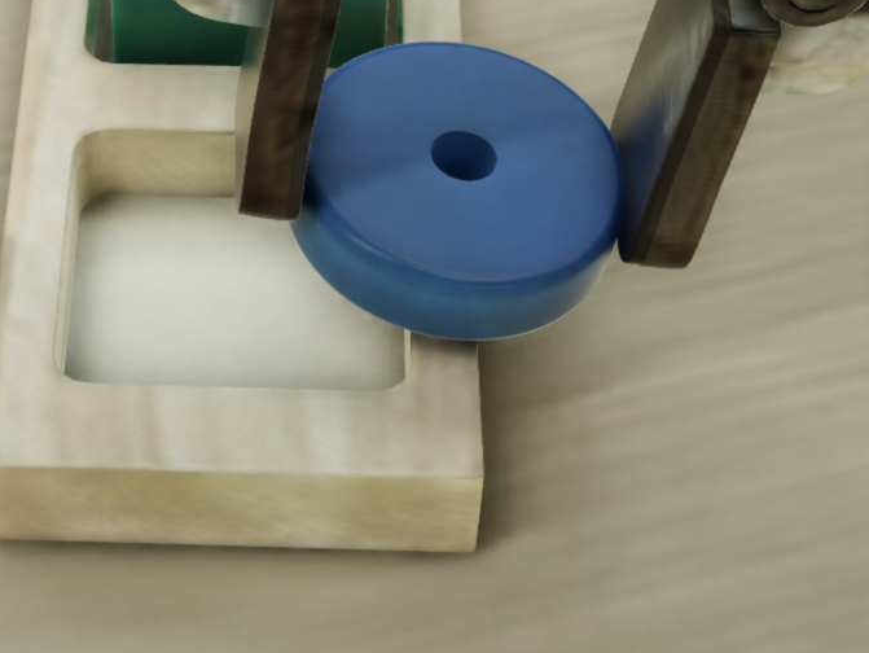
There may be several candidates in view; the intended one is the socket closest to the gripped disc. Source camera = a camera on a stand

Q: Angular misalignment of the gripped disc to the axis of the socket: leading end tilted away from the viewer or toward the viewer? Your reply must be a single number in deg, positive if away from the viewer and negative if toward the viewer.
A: 1

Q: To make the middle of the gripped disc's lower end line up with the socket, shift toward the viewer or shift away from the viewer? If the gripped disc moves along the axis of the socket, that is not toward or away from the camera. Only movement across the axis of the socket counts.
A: toward

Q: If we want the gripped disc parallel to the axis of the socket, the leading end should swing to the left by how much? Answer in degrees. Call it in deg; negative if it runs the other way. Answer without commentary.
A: -8

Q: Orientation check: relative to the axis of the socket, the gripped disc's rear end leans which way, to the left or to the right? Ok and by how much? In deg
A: 8° right

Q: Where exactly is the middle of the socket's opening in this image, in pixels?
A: [235, 253]

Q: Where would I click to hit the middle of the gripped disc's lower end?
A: [445, 216]

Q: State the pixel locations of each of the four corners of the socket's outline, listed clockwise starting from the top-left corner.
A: [74, 128], [406, 135], [412, 391], [48, 382]

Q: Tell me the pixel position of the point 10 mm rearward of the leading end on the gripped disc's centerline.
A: [463, 157]

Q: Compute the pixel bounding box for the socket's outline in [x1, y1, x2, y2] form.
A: [48, 128, 412, 391]

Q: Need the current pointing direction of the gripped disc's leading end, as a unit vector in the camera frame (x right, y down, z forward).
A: [-0.12, 0.65, 0.75]

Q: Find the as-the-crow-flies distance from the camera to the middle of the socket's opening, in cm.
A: 28.9 cm

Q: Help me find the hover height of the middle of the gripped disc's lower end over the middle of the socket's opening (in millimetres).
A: 3.8

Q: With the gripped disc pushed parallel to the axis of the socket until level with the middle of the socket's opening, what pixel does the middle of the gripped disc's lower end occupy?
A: [443, 238]

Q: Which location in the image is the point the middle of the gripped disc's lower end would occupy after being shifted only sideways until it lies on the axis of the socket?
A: [235, 231]
